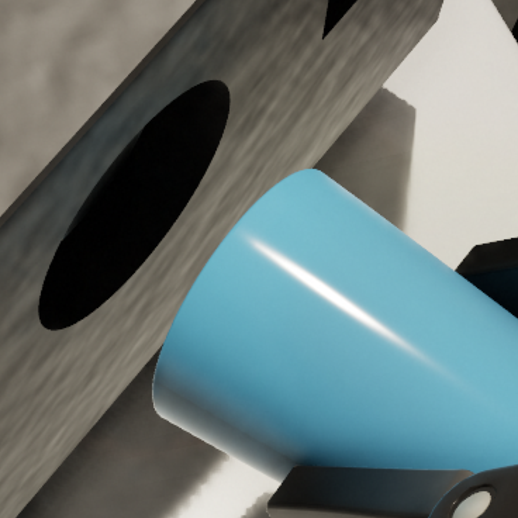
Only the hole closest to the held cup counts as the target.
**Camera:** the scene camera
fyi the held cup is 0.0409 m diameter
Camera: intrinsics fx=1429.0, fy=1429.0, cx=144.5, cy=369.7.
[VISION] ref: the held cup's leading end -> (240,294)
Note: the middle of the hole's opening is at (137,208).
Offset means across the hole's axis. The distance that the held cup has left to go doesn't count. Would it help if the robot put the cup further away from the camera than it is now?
No
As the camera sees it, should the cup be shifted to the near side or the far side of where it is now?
the near side
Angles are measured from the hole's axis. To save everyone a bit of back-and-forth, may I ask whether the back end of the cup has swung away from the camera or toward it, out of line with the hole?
Toward
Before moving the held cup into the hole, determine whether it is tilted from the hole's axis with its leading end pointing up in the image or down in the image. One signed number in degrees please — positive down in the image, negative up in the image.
+4
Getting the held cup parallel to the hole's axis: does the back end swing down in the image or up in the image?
down
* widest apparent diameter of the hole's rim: 303 px
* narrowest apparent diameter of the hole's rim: 86 px
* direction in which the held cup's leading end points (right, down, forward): [-0.78, -0.54, 0.32]
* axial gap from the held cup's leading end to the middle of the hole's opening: 17.6 mm
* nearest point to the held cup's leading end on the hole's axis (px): (237,282)
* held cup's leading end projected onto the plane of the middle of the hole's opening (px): (143,223)
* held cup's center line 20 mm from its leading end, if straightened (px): (354,379)
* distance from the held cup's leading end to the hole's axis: 7.0 mm
